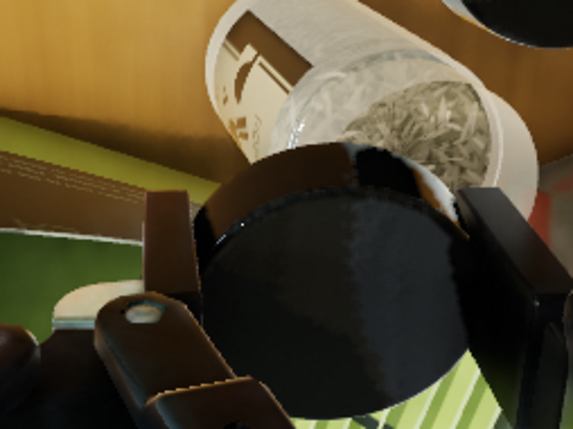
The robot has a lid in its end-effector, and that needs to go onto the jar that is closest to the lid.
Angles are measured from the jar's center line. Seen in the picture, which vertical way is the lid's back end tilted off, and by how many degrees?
Down, 13°
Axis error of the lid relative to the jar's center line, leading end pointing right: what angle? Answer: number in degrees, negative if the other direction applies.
+9
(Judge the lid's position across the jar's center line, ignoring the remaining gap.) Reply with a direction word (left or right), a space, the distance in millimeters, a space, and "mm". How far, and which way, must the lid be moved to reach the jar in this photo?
right 20.8 mm
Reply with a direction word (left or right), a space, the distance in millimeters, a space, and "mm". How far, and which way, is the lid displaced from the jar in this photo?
left 20.8 mm
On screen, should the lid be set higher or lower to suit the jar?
higher
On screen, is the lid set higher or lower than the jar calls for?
lower
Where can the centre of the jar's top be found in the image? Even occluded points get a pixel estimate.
(396, 164)
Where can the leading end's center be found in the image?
(324, 262)
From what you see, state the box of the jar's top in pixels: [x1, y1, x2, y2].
[285, 53, 505, 268]
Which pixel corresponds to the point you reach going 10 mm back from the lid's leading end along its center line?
(332, 303)
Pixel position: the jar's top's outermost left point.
(283, 171)
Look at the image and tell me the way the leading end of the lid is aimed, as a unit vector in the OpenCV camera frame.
[-0.02, -0.54, 0.84]
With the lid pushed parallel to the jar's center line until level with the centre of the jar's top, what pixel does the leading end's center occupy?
(283, 205)
